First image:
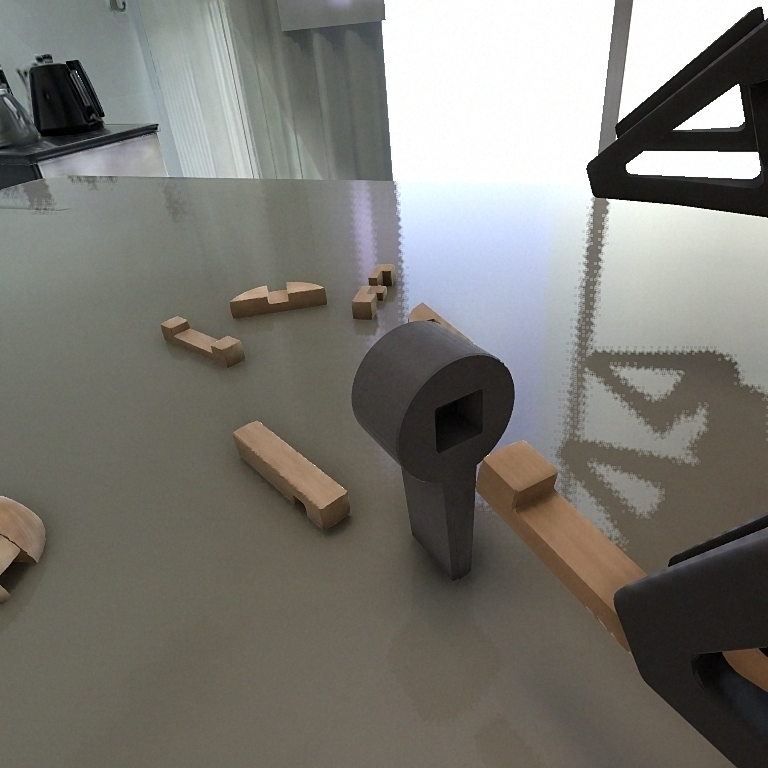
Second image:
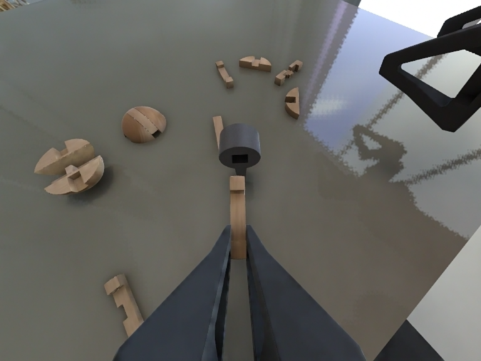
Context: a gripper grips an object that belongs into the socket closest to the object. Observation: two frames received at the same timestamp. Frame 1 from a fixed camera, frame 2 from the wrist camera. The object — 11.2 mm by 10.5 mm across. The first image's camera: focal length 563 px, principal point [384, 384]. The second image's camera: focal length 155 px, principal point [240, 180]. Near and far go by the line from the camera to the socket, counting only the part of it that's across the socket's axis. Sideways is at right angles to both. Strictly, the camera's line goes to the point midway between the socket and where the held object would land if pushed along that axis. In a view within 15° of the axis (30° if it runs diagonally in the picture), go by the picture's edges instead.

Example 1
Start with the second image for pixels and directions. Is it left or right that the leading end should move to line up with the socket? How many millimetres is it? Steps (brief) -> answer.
Leading end at [237, 176], socket at [239, 159]
Gap along the axis ≈ 15.8 mm
Pushed straight in, it lands at [236, 159]
Its miss has a component of 3.0 px left
Scale that way ≈ 1.22 px/mm
Offset = 3.0 / 1.22 = 2.5 mm
=> 2.5 mm right

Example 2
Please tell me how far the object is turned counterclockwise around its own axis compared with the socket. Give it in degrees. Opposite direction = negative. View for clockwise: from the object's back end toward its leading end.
-3

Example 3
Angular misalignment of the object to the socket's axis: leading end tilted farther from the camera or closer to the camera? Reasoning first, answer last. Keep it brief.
If it were straight, the object would be seen about 65° from end-on
It's seen about 73° from end-on
Its back end leans 73 - 65 = 8° farther from the camera, so its leading end points closer to the camera
=> Closer
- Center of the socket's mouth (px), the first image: [459, 421]
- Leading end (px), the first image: [495, 461]
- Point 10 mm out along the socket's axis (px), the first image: [487, 443]
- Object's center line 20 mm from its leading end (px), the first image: [565, 528]
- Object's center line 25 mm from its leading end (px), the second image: [237, 209]
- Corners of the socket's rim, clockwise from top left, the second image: [230, 155], [248, 154], [248, 162], [232, 163]
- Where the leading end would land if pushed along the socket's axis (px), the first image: [451, 425]

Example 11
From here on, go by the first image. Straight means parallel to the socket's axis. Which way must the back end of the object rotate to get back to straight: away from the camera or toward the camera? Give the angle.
Toward the camera, 6°

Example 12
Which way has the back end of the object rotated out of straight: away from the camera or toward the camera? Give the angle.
Away from the camera, 6°
